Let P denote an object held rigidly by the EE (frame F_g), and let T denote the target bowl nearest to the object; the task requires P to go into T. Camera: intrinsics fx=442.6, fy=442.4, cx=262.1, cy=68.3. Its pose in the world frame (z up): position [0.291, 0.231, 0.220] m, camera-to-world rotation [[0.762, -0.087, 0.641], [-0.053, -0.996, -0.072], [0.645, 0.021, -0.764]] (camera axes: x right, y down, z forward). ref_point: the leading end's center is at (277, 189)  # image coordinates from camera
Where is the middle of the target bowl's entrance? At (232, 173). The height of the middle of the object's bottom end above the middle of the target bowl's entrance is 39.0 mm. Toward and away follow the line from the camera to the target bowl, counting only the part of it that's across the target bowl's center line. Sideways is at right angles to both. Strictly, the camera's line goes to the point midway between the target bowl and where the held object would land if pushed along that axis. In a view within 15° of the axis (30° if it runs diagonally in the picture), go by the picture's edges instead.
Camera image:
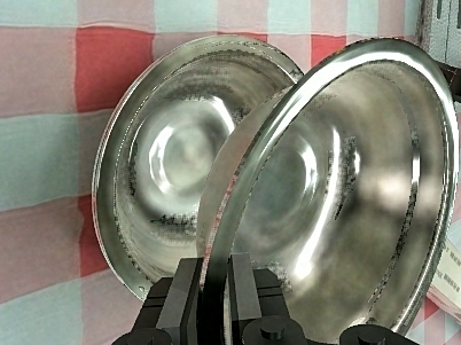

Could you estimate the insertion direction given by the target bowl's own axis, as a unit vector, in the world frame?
[0.00, 0.00, -1.00]
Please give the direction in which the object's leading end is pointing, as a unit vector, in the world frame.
[-0.02, 0.13, -0.99]
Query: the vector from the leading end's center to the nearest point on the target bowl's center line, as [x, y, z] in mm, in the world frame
[6.0, -2.7, 0.0]
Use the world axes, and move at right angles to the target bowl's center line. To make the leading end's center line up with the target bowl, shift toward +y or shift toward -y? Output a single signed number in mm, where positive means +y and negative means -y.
-2.7
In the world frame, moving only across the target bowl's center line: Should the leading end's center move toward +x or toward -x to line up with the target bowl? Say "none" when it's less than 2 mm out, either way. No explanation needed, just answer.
+x
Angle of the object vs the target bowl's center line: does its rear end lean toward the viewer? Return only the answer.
No
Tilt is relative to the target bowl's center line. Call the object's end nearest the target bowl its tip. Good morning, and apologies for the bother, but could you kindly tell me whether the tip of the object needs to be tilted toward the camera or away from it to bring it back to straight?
Away
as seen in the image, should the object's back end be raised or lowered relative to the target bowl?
it should be raised.
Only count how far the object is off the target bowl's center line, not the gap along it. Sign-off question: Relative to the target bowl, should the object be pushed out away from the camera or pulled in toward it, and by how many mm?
Out away from the camera, 6.6 mm
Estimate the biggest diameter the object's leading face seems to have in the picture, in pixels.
181 px
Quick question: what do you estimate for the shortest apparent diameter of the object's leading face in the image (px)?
117 px
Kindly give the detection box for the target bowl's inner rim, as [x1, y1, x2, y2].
[113, 51, 317, 301]
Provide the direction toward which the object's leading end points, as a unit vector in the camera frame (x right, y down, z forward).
[-0.66, -0.15, 0.73]
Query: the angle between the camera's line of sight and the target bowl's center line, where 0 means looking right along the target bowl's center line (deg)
39 degrees
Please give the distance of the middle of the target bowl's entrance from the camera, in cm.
22.2 cm
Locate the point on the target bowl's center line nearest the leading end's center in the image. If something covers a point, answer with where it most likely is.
(288, 192)
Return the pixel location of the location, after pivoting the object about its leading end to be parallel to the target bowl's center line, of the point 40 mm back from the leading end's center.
(355, 216)
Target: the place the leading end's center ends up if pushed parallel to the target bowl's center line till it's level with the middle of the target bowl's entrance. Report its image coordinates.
(222, 170)
